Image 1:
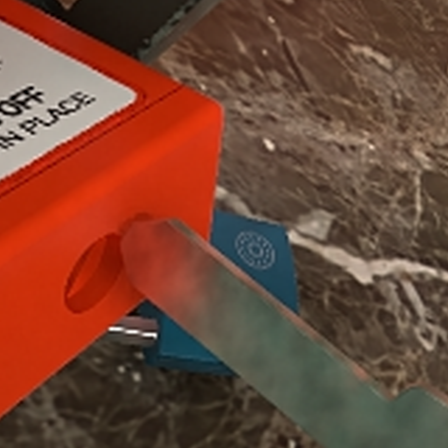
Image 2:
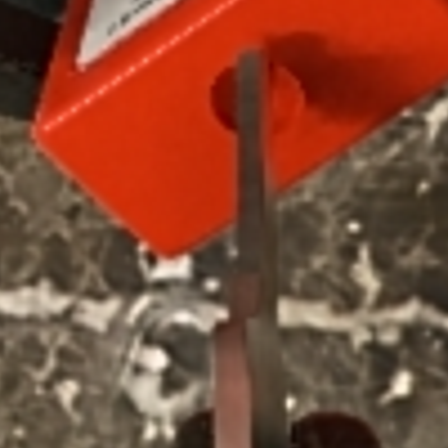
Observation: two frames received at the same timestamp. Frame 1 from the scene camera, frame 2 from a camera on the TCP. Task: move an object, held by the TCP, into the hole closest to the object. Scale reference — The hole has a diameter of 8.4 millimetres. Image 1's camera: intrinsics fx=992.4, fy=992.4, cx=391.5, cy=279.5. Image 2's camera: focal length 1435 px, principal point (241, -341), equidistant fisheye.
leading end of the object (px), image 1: (130, 231)
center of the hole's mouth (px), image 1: (95, 273)
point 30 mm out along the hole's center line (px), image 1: (371, 434)
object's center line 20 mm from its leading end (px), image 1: (294, 366)
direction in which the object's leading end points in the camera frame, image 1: [-0.77, -0.61, 0.19]
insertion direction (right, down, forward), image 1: [-0.86, -0.46, 0.23]
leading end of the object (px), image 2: (255, 59)
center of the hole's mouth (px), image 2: (256, 99)
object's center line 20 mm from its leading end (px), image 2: (257, 228)
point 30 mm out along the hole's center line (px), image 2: (249, 321)
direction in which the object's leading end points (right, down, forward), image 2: [0.00, -0.42, 0.91]
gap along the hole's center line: 1.3 mm
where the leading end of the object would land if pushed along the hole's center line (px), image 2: (255, 52)
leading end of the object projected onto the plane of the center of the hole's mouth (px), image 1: (119, 225)
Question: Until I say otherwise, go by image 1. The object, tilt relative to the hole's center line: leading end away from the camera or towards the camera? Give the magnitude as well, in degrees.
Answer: towards, 3.0°
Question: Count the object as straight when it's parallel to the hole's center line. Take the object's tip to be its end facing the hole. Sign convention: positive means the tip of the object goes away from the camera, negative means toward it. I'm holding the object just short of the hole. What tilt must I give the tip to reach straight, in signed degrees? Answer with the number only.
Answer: 3.0
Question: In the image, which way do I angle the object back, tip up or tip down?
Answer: Tip down
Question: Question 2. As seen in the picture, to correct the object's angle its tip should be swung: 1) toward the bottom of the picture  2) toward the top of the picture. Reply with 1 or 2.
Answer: 1
